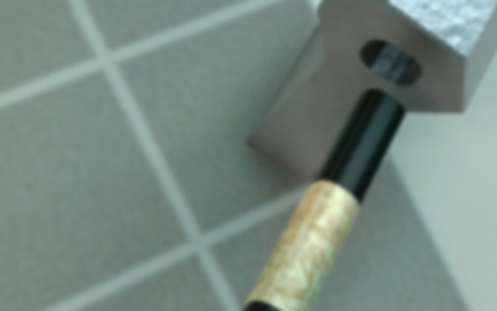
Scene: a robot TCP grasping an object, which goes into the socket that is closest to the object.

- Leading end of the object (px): (382, 105)
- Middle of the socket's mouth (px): (390, 63)
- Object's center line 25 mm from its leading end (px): (315, 233)
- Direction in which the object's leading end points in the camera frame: [0.40, -0.74, 0.53]
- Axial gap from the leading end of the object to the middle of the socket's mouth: 6 mm
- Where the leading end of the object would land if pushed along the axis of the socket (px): (399, 74)
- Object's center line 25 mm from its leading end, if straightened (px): (305, 243)
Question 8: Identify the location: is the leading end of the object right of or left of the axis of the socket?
Right
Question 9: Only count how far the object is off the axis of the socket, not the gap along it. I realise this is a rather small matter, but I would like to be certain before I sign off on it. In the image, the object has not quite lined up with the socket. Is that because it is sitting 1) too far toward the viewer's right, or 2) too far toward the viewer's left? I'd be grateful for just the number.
1
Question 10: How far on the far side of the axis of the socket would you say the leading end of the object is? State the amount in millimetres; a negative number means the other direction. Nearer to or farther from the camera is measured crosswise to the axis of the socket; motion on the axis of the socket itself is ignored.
+2
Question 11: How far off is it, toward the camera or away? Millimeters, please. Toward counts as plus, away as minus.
-2 mm
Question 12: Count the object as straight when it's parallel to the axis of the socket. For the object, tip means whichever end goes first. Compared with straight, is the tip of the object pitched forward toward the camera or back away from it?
The tip is pitched back away from the camera.
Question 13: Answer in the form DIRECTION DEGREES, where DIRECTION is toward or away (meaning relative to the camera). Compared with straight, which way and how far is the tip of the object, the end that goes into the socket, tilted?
away 10
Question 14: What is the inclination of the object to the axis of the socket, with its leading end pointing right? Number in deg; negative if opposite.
-1
